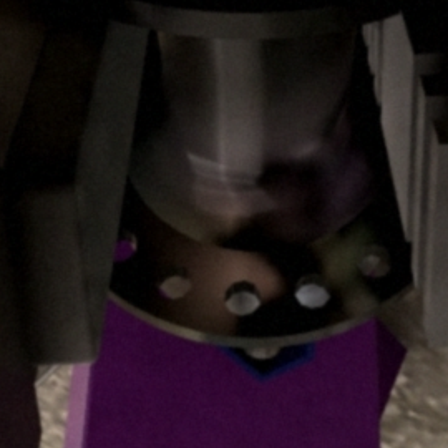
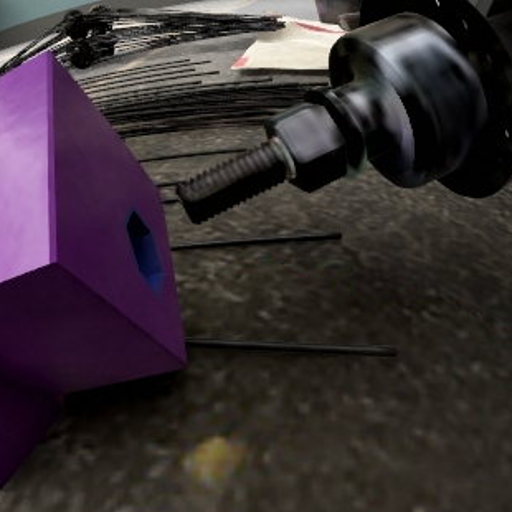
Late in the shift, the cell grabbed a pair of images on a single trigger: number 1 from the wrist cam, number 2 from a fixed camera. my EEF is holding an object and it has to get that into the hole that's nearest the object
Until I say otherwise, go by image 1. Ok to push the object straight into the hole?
Not yet. Swing the object's rear end 14.8° right and 5.0° down in the image, pivoting on its leading end. Shift the object 2.8 mm right and 4.4 mm up in the image. Then slide it straight in.
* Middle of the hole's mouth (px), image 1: (266,321)
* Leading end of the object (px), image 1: (263,333)
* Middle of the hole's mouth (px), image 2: (145,250)
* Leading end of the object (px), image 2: (183,207)
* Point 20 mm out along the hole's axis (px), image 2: (256,215)
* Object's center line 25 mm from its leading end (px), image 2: (313,142)
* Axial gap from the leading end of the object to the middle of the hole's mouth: 9.2 mm
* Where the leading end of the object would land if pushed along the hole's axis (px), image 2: (133,224)
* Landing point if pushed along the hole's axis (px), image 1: (247,351)
